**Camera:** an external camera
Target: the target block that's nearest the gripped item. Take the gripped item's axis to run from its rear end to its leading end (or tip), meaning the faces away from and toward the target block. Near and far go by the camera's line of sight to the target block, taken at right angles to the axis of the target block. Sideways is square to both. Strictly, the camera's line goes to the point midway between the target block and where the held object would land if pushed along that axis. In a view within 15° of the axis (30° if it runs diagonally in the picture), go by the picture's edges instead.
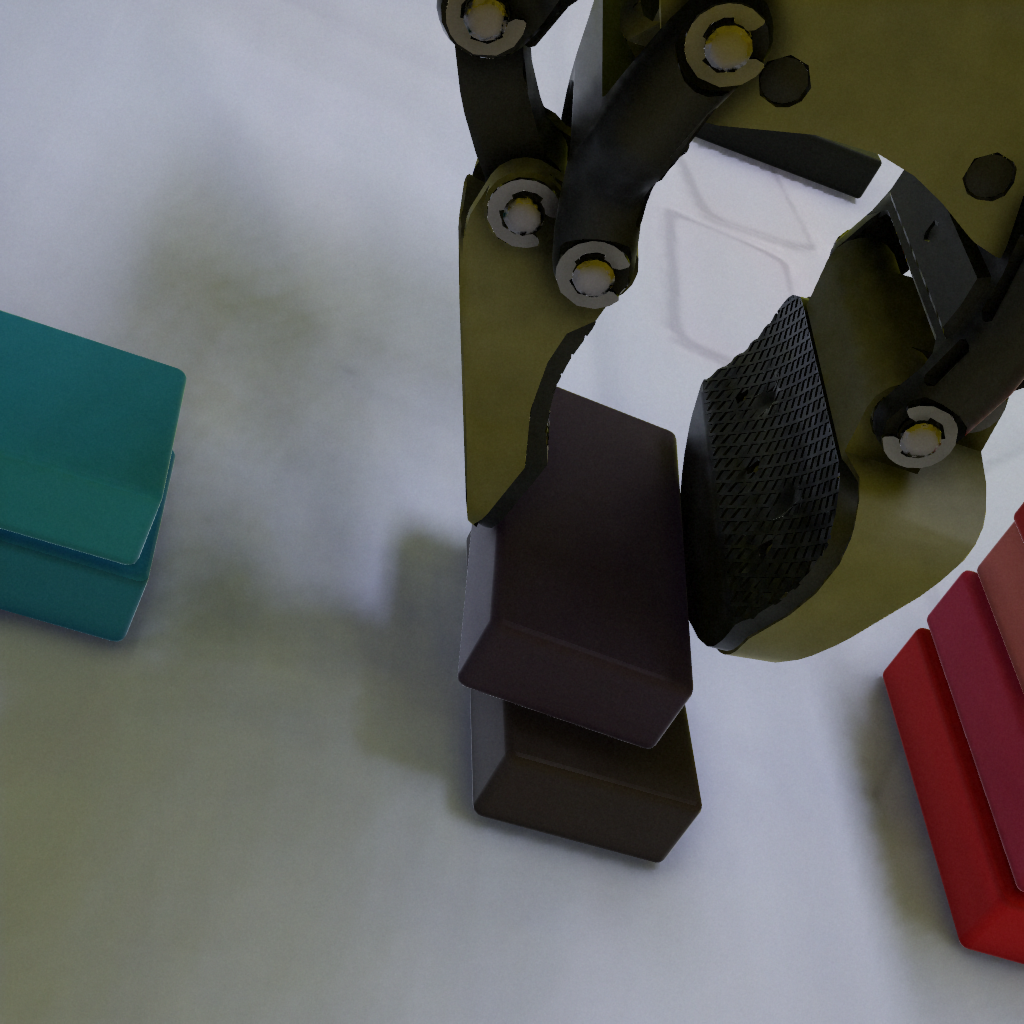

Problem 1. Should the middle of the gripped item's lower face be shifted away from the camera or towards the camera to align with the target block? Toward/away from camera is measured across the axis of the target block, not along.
towards
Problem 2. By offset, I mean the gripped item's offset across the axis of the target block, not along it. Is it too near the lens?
No
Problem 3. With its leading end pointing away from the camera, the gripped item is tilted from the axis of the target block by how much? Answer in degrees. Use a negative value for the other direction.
1
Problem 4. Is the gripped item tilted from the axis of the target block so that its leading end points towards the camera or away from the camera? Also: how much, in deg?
away, 1°
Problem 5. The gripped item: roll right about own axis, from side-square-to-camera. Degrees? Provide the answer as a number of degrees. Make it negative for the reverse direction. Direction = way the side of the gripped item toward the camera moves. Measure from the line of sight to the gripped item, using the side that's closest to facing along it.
19
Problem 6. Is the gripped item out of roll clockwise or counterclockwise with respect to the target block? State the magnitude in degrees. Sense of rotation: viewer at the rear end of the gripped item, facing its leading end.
clockwise, 4°
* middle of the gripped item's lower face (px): (558, 577)
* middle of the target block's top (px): (592, 632)
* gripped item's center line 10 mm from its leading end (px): (587, 529)
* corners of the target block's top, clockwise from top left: (493, 478), (660, 533), (708, 813), (506, 757)
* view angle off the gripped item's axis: 54°
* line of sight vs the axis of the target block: 54°
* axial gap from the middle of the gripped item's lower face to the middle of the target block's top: 4 mm
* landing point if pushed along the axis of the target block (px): (547, 596)
